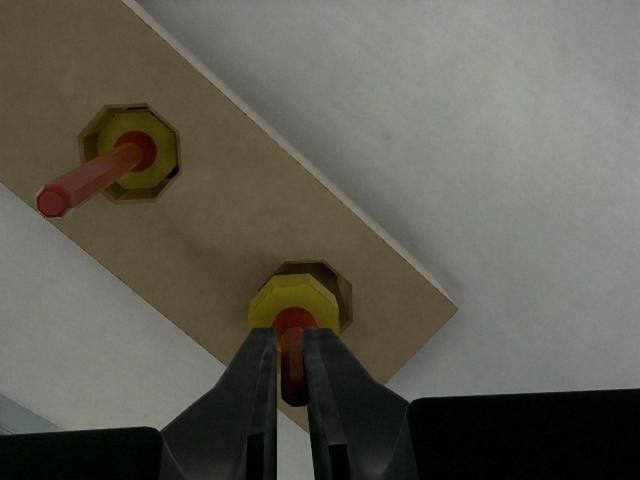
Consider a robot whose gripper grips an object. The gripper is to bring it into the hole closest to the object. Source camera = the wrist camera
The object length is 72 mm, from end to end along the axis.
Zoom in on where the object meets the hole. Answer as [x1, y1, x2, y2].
[170, 190, 410, 430]
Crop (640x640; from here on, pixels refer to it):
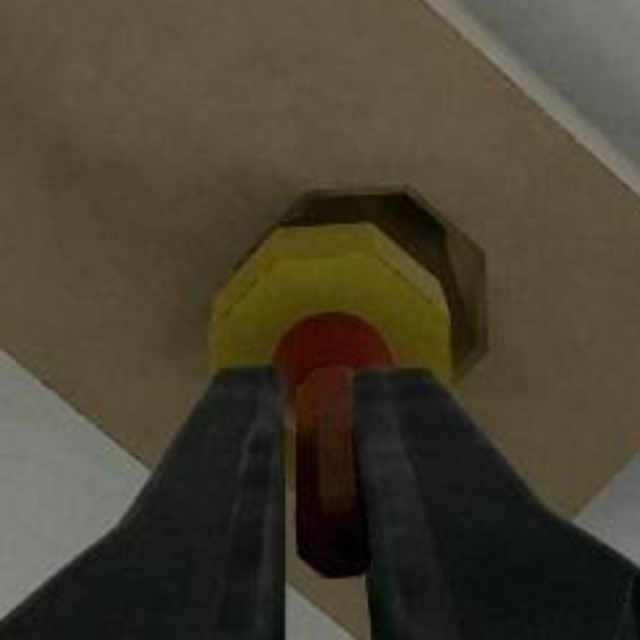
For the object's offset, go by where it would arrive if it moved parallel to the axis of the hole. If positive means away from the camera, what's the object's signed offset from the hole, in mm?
-3.1 mm
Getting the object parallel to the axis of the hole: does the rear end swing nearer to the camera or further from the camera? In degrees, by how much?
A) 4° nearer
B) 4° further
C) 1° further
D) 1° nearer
B
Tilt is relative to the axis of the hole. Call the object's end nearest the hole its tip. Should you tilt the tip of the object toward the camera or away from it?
toward
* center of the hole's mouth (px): [362, 309]
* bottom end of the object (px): [328, 291]
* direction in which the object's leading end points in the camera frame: [-0.05, -0.16, 0.99]
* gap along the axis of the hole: 2.3 mm
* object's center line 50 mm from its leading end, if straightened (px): [349, 484]
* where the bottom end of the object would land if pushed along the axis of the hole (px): [327, 285]
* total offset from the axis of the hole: 4.5 mm
